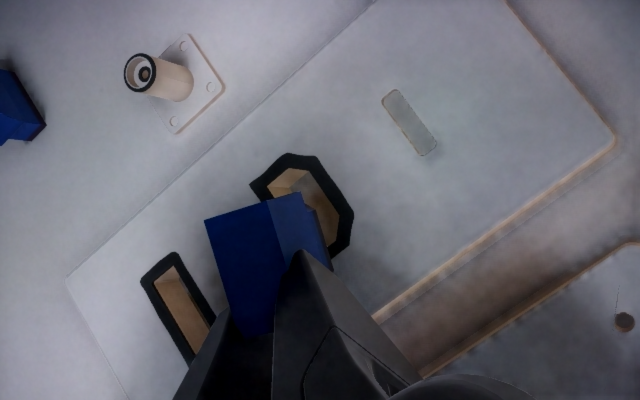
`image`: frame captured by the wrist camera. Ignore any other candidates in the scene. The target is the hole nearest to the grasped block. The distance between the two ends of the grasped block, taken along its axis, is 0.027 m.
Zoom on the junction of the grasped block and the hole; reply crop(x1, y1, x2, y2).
crop(210, 130, 440, 360)
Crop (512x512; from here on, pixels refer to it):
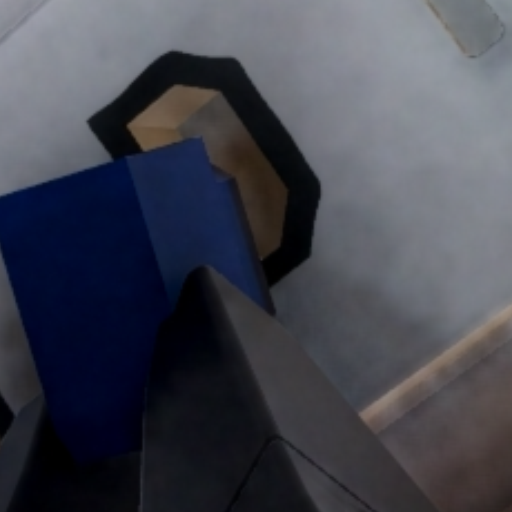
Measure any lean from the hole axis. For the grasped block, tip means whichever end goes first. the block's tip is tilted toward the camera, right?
no
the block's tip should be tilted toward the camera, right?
yes
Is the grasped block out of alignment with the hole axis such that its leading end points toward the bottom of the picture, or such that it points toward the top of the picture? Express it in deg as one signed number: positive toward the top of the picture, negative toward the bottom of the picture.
+7
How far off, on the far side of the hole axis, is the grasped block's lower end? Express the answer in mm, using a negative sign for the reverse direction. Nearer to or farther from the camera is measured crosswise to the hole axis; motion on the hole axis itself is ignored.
-1
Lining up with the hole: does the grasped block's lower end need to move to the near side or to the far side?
Far side
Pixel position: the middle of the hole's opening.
(213, 172)
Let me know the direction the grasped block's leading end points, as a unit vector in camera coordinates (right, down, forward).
[0.32, -0.10, 0.94]
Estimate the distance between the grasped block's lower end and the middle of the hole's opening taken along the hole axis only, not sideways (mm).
4 mm
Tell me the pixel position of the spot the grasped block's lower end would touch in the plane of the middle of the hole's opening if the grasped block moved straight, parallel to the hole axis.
(231, 254)
